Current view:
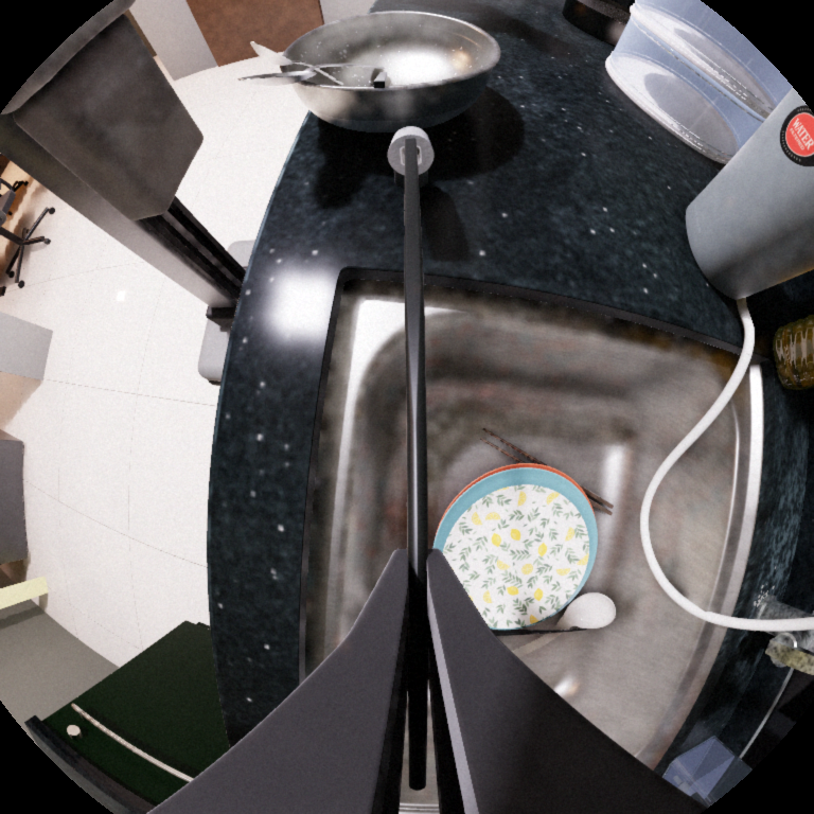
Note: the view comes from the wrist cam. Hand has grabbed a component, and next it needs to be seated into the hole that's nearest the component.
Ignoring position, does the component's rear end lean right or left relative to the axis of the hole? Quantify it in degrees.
Right, 1°
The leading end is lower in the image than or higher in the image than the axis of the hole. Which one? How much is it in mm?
Higher, 9 mm
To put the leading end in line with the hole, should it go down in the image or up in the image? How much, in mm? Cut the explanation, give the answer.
Down, 9 mm
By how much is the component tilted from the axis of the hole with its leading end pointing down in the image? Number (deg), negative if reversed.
-16
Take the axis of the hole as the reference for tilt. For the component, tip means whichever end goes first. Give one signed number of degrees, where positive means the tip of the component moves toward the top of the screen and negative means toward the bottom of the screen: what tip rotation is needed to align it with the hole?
-16
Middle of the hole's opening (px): (410, 155)
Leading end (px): (410, 142)
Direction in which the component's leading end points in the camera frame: [0.00, -0.92, 0.39]
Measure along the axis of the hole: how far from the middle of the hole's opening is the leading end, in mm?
Hard to tell when looking along the axis: probably 2 to 23 mm. A side view would help.
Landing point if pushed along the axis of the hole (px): (410, 139)
